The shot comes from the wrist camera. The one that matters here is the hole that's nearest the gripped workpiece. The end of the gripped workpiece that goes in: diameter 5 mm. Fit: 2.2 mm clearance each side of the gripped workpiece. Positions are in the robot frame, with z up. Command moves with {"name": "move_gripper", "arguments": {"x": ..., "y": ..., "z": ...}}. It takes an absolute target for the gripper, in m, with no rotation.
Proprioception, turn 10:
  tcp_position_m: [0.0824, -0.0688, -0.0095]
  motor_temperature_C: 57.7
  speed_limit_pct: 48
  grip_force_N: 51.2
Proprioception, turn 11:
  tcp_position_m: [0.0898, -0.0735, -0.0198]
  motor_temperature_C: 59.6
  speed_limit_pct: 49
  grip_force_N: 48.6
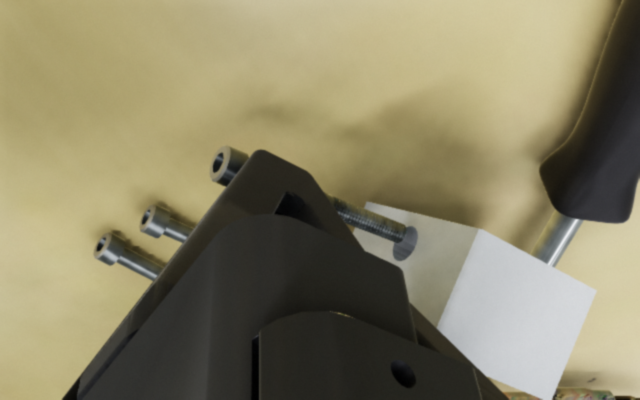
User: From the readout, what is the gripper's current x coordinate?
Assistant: 0.0898 m
